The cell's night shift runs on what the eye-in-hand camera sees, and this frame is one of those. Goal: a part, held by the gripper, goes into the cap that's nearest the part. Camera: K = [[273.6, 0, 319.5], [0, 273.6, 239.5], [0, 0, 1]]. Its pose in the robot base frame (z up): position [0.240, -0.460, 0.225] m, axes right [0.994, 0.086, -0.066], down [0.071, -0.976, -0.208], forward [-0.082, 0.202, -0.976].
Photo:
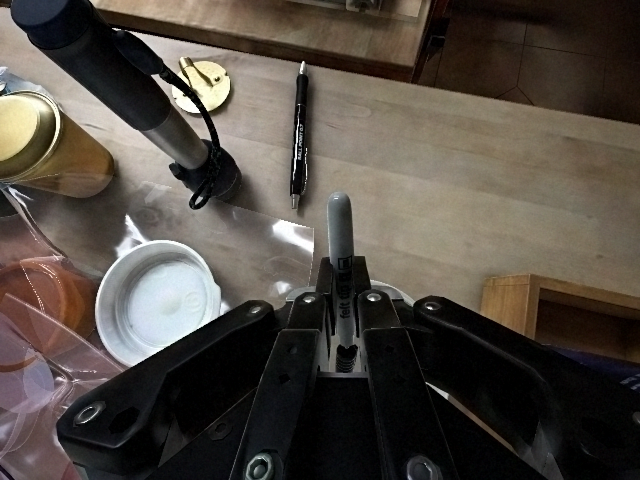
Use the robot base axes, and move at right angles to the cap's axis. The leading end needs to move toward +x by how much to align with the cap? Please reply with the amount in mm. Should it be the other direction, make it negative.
-0.1

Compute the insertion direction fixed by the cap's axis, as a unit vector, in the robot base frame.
[0.00, -0.71, -0.70]

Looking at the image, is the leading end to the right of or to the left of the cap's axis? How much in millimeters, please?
Right, 0.1 mm

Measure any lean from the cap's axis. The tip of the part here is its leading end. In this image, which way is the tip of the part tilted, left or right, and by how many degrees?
Right, 5.7 degrees

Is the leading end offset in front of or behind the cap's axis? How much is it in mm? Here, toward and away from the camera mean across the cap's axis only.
Behind, 0.1 mm

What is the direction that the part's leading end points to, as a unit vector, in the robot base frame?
[0.10, -0.68, -0.72]

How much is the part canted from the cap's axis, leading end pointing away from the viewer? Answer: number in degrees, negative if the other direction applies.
2.3

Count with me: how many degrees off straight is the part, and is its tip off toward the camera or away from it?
2.3 degrees, away from the camera.
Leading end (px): (346, 347)
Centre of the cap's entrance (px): (346, 350)
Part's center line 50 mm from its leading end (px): (343, 289)
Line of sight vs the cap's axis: 35.7°
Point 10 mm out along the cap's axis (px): (347, 340)
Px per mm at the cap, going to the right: 1.6
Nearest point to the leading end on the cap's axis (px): (346, 347)
